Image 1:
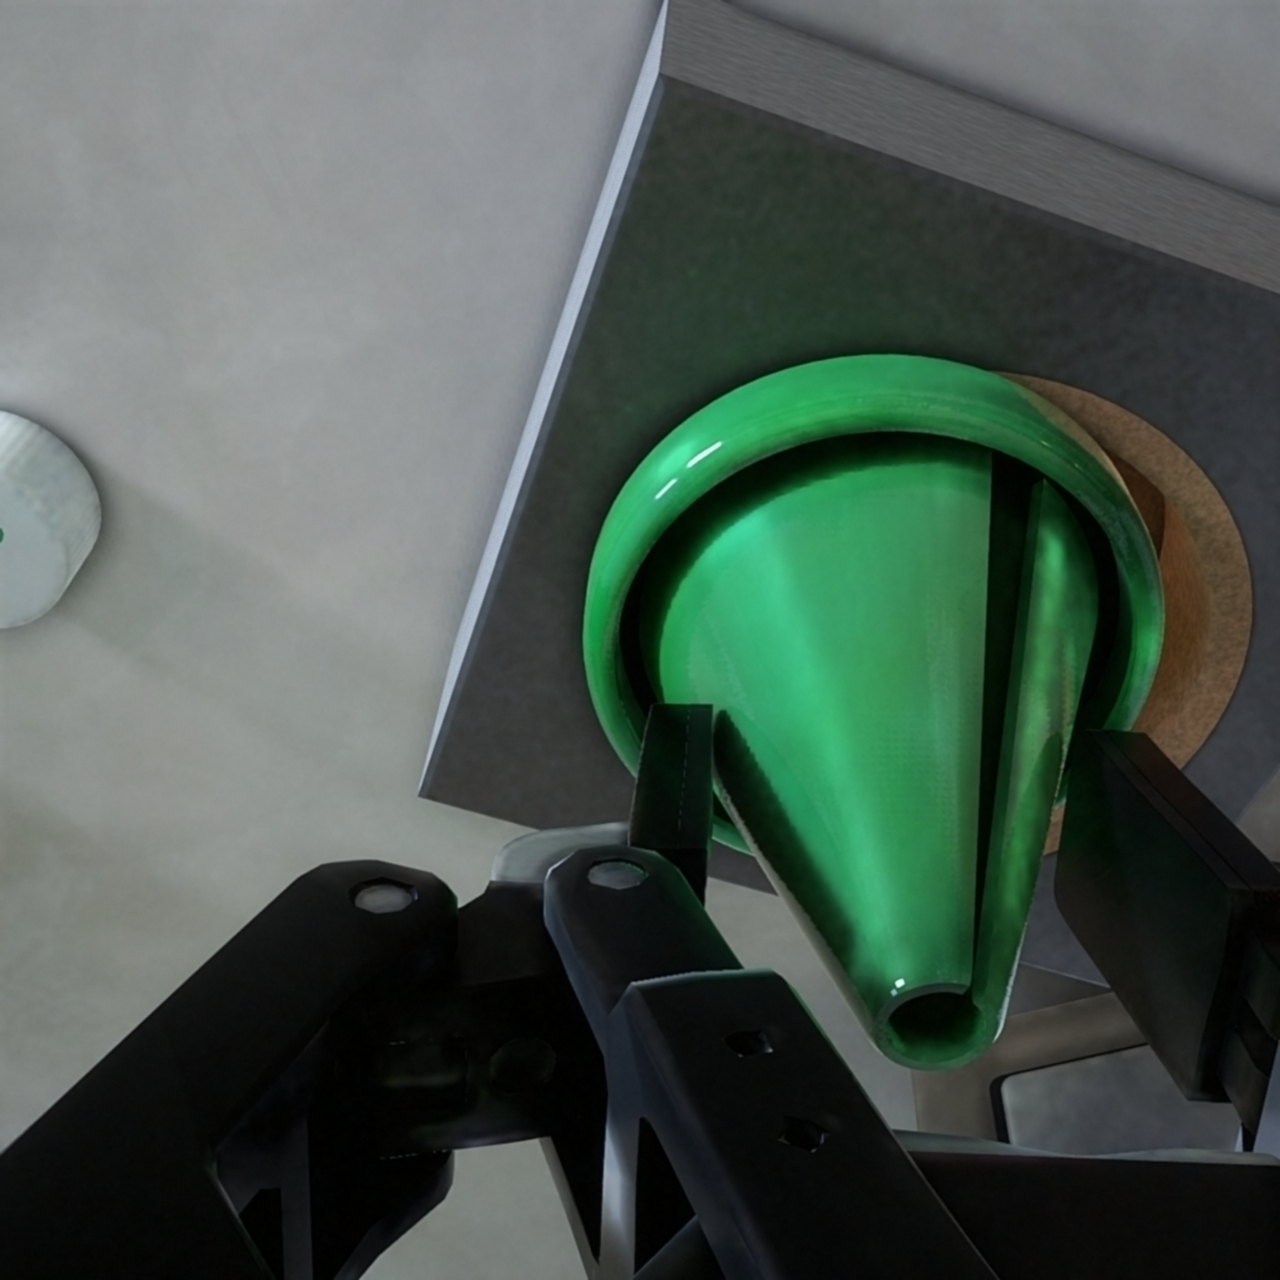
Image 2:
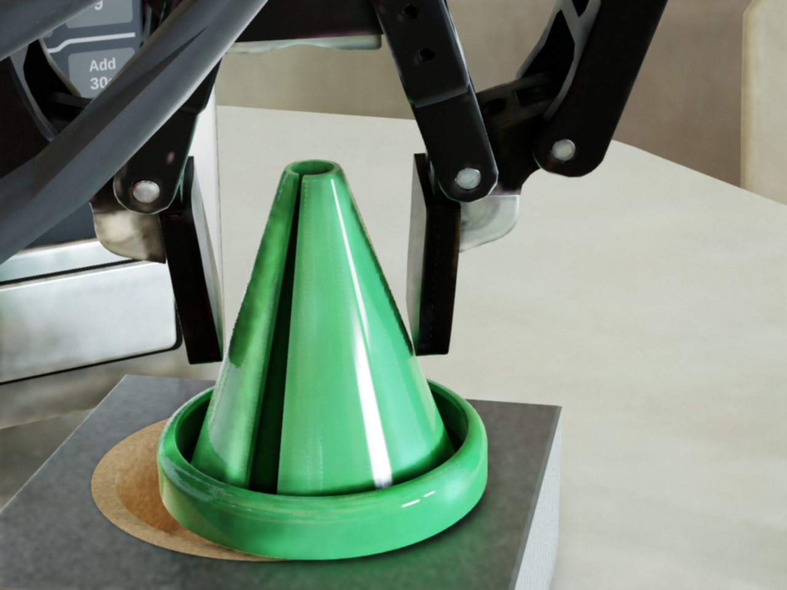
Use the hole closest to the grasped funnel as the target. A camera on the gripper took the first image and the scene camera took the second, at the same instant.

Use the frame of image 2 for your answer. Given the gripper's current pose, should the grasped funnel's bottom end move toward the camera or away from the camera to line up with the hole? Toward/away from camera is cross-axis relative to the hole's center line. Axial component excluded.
away

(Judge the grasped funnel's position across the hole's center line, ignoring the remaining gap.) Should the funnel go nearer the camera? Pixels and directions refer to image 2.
No

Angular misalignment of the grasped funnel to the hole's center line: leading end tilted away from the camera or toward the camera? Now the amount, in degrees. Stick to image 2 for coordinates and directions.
away, 3°
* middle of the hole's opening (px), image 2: [279, 471]
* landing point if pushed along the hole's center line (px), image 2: [324, 484]
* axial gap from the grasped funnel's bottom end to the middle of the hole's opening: 2.1 mm
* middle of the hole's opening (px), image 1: [927, 653]
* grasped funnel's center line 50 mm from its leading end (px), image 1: [910, 882]

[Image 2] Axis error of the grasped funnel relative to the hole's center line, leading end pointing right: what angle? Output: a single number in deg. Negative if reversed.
+1
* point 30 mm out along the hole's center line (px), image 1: [954, 810]
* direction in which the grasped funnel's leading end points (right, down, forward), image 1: [0.03, -0.55, 0.84]

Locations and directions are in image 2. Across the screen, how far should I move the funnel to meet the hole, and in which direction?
9.6 mm to the left

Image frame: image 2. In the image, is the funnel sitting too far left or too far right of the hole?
Right
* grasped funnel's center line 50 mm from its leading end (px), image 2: [315, 257]
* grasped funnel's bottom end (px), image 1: [863, 612]
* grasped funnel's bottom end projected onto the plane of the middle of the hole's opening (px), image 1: [862, 603]
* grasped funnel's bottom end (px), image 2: [323, 475]
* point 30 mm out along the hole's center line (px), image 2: [275, 343]

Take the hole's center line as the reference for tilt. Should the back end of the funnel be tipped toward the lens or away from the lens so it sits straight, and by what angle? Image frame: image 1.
Away from the lens, 2°

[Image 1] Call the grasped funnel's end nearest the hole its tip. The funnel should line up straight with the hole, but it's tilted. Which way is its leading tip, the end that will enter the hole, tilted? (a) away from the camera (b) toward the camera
a
